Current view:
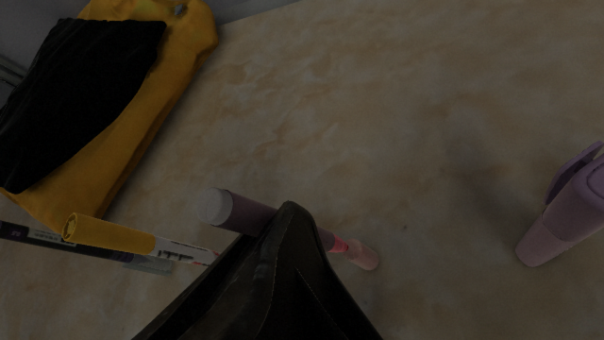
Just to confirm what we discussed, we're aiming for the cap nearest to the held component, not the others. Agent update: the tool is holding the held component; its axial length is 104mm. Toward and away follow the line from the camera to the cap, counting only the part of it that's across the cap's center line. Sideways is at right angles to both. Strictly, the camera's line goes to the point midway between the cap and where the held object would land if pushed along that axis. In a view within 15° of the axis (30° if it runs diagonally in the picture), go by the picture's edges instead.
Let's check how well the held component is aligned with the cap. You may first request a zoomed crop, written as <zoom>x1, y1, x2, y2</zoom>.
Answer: <zoom>270, 190, 370, 290</zoom>
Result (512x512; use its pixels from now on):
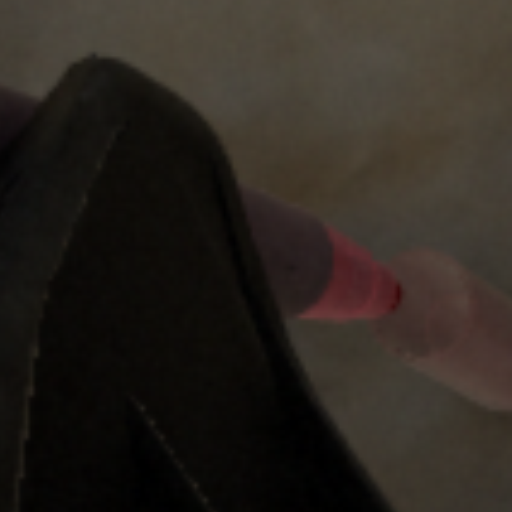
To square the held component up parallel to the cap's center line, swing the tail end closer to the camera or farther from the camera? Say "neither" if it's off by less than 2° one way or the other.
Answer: Closer
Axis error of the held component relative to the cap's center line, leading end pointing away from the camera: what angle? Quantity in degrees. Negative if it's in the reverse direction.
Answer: -4
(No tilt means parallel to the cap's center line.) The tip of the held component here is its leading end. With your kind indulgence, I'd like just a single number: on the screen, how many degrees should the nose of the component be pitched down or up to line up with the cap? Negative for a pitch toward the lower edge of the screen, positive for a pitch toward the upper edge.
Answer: -6°
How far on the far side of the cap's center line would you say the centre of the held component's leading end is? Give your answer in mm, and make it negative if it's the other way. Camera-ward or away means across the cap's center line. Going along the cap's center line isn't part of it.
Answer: 1.9
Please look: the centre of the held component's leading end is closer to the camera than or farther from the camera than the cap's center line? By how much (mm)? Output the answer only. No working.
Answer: Farther, 1.9 mm
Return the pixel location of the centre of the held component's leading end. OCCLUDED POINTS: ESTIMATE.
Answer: (392, 296)
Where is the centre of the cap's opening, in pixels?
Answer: (419, 305)
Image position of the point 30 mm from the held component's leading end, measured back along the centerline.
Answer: (264, 256)
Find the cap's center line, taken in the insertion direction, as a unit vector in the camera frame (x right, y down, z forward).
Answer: [0.41, 0.37, 0.83]
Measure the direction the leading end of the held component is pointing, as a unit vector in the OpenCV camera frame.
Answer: [0.51, 0.32, 0.80]
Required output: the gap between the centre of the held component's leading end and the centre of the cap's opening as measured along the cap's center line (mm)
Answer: 3.7 mm
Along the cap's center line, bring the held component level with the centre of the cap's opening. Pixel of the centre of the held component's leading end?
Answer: (402, 302)
